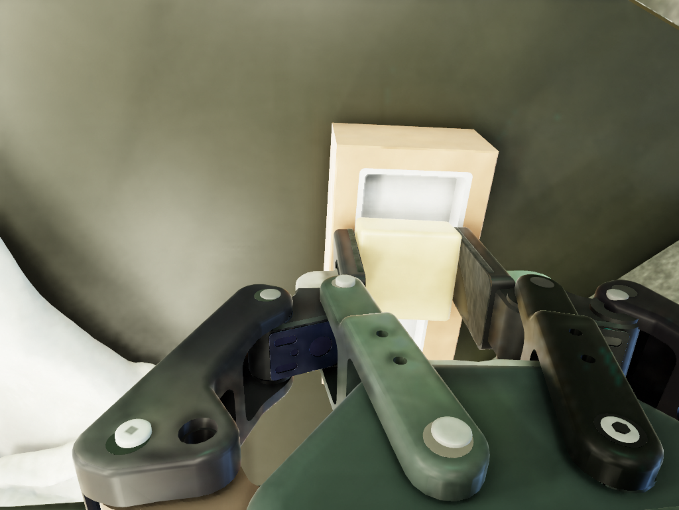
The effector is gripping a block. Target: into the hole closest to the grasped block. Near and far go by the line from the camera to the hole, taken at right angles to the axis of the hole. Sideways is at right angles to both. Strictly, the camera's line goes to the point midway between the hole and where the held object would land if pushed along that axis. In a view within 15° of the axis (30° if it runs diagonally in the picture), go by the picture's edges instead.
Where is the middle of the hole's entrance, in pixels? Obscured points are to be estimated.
[410, 219]
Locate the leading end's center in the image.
[398, 260]
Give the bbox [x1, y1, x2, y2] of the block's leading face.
[349, 216, 450, 301]
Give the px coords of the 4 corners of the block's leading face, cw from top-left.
[355, 216], [450, 220], [438, 301], [349, 298]
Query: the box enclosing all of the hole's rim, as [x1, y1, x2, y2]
[357, 173, 466, 261]
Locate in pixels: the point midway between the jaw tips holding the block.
[399, 257]
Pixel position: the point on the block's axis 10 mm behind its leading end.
[403, 271]
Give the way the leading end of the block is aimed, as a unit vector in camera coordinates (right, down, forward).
[-0.06, -0.34, 0.94]
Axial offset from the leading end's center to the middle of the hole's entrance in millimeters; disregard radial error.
2.7 mm
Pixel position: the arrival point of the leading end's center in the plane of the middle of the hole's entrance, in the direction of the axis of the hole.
[397, 256]
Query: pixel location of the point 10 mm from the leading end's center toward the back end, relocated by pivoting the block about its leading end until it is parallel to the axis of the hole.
[403, 275]
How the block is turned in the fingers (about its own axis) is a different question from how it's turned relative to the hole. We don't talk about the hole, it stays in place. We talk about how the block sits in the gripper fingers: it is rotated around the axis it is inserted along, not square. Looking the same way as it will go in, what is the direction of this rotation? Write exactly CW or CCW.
CW
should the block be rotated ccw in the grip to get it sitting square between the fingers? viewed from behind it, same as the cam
yes
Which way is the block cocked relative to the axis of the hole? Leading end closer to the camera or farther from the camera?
farther
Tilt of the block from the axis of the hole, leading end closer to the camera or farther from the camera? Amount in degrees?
9° farther
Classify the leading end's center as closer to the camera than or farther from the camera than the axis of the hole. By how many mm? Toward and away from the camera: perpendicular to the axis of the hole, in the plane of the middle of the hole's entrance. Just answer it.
11.6 mm farther
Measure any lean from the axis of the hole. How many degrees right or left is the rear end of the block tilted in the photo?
3° right.
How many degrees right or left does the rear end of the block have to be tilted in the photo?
3° left.
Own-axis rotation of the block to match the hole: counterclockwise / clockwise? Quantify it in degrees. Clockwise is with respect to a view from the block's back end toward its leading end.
1° counterclockwise
